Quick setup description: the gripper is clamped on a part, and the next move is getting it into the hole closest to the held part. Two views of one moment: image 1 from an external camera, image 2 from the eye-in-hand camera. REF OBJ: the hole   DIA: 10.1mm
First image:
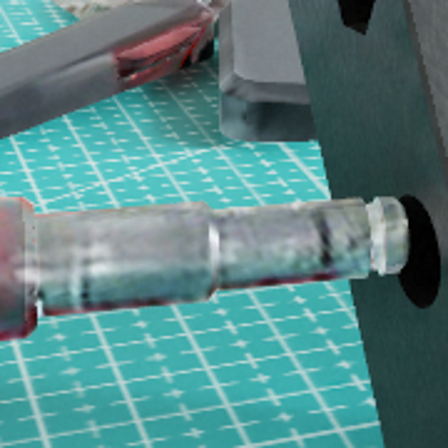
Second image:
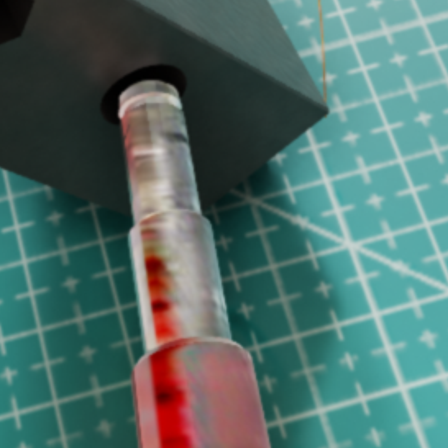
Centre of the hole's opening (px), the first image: [415, 251]
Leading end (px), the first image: [402, 233]
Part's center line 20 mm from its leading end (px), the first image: [177, 253]
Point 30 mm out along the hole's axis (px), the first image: [89, 312]
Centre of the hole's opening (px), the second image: [143, 95]
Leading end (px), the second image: [147, 94]
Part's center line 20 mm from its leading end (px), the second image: [173, 253]
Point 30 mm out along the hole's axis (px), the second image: [250, 320]
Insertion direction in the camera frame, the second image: [-0.37, -0.74, 0.56]
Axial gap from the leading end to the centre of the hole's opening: 1.3 mm
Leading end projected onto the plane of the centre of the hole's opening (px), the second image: [143, 85]
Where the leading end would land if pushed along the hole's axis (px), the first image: [416, 231]
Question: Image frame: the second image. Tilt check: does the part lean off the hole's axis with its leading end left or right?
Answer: Right
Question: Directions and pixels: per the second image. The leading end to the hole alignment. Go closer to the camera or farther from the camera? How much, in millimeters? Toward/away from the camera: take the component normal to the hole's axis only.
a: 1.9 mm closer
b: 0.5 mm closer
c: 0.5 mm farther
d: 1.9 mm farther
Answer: d
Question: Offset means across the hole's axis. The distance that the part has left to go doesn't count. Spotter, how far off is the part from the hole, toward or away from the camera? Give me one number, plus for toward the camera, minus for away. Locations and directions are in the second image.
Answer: +1.9 mm
